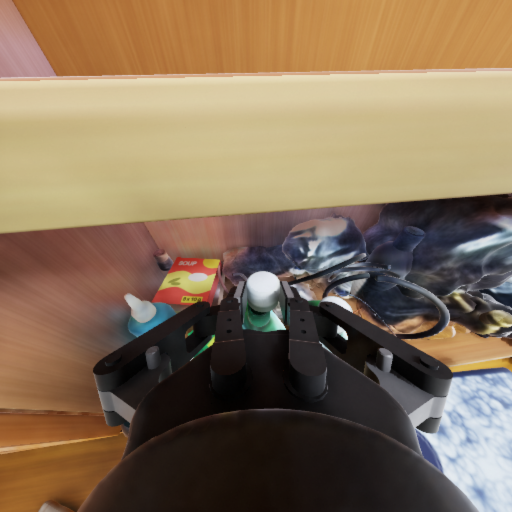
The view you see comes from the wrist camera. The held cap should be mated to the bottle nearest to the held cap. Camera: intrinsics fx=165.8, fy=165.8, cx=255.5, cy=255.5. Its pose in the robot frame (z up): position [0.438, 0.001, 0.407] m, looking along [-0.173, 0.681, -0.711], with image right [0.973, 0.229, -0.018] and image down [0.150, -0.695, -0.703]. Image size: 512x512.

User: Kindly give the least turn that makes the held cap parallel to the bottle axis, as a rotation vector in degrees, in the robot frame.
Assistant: [8, 2, 0]
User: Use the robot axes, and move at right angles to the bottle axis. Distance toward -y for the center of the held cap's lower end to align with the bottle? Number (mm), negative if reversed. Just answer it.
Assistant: 8
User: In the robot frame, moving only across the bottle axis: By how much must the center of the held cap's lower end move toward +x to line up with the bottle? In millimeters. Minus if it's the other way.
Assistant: -2
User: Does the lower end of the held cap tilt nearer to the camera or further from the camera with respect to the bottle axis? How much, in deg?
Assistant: 8° nearer
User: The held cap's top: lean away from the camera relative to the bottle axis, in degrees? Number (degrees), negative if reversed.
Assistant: 8
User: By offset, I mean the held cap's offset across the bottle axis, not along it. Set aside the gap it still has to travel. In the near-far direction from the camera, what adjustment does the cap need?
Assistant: Move it nearer the camera.
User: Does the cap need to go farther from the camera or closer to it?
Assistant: Closer to the camera, by 7 mm.
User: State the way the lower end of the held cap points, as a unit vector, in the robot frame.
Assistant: [0.03, -0.13, -0.99]
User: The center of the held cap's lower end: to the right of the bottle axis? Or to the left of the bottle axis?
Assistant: right
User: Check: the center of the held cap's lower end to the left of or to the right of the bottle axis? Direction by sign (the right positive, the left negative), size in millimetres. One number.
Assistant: 4
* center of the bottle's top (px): x=259, y=306
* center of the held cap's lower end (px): x=263, y=298
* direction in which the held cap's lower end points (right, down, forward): [0.02, 0.79, 0.61]
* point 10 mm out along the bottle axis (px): x=259, y=300
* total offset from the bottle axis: 8 mm
